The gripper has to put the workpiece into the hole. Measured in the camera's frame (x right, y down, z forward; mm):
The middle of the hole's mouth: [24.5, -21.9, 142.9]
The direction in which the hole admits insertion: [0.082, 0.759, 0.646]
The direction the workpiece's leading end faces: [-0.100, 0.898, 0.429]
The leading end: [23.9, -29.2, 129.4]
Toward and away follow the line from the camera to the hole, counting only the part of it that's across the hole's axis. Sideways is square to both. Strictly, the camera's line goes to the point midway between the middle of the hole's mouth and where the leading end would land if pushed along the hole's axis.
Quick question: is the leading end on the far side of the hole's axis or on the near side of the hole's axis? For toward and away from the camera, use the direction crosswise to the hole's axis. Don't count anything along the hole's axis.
Near side

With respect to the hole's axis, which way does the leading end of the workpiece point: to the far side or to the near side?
Near side

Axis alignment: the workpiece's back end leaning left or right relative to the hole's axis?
Right

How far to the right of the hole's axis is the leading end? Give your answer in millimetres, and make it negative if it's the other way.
1.3
